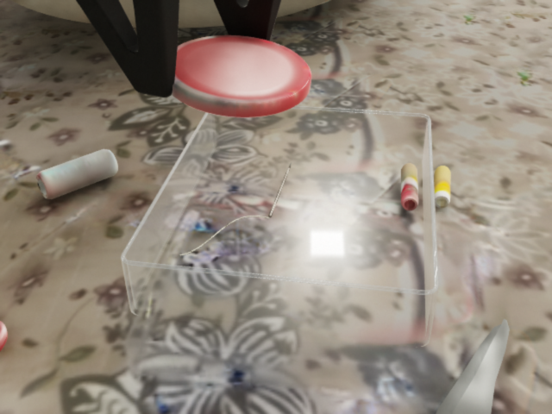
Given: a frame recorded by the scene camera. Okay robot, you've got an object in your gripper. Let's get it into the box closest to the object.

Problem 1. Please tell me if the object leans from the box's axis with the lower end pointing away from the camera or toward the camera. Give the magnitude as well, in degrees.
away, 5 degrees
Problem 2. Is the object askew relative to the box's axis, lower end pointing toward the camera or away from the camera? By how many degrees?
away, 5 degrees
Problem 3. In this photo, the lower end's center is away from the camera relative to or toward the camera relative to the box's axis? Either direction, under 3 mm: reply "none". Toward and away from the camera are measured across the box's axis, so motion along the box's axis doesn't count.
away
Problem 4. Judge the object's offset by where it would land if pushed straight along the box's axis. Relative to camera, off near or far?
Far
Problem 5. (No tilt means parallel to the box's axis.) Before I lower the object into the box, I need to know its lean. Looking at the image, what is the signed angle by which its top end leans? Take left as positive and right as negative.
-6°
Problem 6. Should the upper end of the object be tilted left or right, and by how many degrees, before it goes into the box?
Left, 6 degrees
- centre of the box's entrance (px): (299, 175)
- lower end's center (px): (236, 81)
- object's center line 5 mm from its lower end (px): (237, 67)
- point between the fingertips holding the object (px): (206, 69)
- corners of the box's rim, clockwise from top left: (213, 101), (428, 115), (435, 292), (120, 260)
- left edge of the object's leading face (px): (162, 75)
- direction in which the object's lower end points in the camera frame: [-0.09, 0.78, 0.62]
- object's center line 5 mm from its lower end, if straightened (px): (236, 66)
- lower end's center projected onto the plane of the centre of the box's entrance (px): (240, 152)
